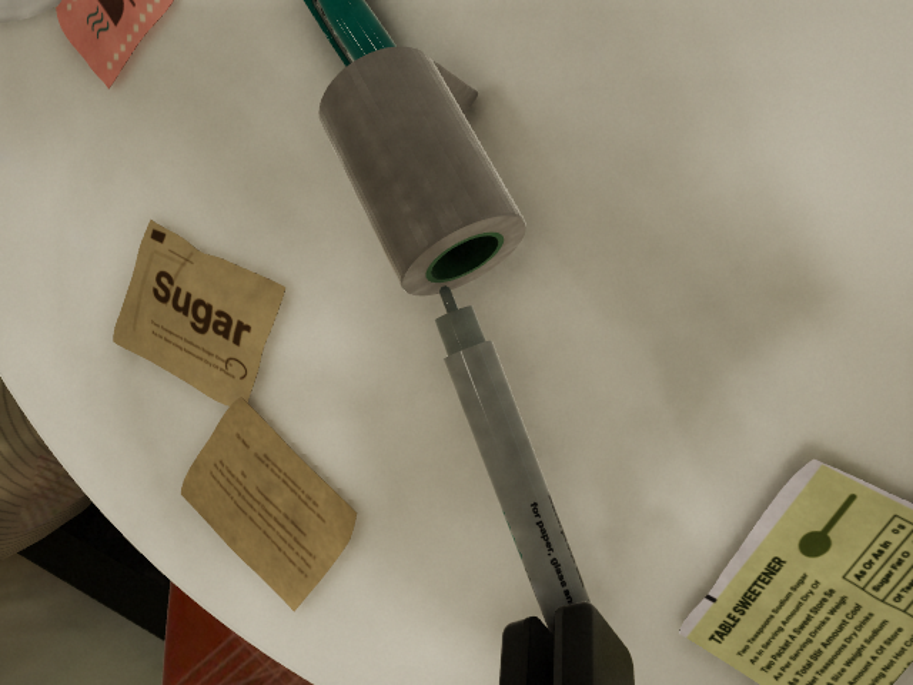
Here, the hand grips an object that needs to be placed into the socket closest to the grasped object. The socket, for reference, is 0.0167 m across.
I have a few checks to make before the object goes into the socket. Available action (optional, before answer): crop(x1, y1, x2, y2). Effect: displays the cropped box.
crop(330, 150, 650, 470)
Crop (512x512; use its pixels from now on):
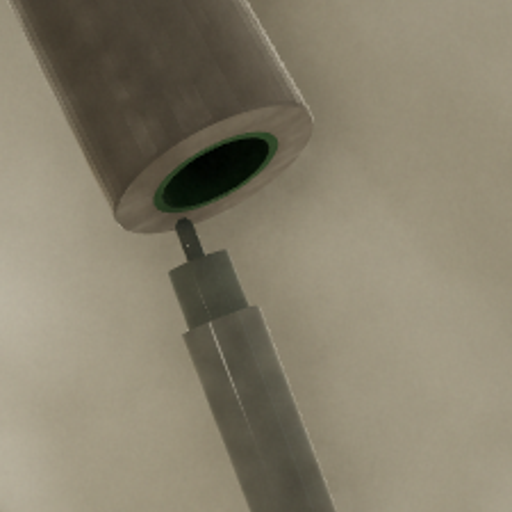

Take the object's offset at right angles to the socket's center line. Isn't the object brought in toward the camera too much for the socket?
No

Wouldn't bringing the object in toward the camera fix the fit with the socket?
Yes

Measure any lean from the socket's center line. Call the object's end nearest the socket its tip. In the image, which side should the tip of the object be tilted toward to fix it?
Left

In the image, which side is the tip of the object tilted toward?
Right

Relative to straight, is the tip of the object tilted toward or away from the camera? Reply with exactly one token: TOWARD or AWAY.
TOWARD
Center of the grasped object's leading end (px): (181, 218)
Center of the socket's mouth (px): (216, 173)
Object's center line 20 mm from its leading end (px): (231, 351)
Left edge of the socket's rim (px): (163, 202)
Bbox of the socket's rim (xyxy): [162, 137, 269, 207]
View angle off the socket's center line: 68.1°
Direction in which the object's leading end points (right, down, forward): [-0.36, -0.93, 0.07]
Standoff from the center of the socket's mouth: 0.26 cm
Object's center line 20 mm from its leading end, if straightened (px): (244, 341)
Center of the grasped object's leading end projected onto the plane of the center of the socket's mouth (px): (173, 203)
